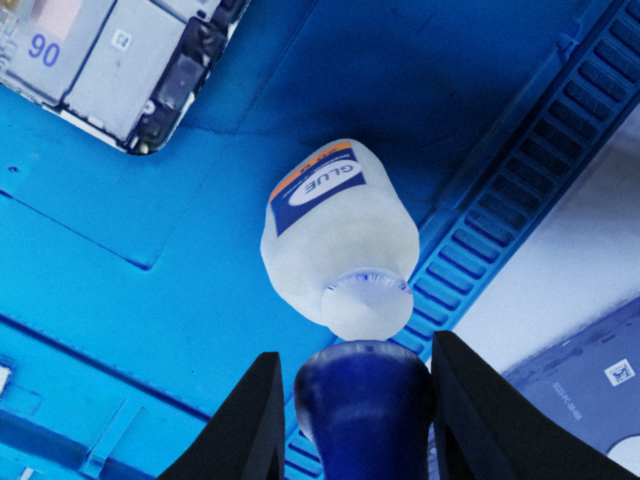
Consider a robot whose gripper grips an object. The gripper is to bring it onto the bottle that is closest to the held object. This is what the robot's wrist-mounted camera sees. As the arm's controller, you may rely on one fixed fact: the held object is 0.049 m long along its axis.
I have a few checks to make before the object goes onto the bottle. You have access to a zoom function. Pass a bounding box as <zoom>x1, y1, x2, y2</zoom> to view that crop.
<zoom>170, 170, 480, 480</zoom>
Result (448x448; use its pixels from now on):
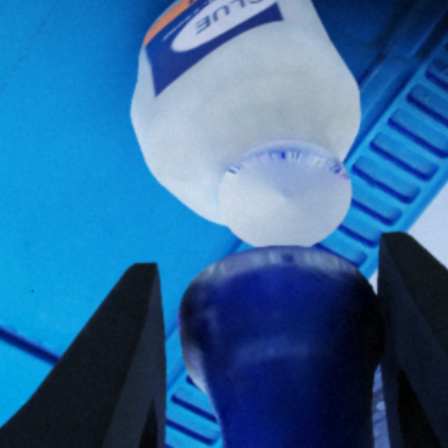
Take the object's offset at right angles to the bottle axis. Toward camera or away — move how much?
2 mm toward the camera.
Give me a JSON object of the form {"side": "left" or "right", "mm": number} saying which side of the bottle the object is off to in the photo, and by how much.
{"side": "left", "mm": 4}
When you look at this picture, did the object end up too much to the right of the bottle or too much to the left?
left
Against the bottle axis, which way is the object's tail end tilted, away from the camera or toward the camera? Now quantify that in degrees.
away, 11 deg
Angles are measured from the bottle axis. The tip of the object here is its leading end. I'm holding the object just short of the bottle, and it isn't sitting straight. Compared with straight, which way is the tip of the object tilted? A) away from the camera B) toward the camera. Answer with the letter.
B
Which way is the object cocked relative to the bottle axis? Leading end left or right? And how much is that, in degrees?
right, 2 deg
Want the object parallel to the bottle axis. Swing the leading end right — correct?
no
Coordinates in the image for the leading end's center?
(277, 312)
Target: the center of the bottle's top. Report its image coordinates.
(284, 198)
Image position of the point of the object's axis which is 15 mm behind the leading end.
(293, 420)
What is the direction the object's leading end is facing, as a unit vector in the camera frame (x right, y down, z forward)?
[-0.06, -0.55, 0.83]
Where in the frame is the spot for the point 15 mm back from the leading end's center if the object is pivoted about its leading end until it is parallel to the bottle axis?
(294, 399)
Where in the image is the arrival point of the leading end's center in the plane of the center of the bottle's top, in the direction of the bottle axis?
(258, 219)
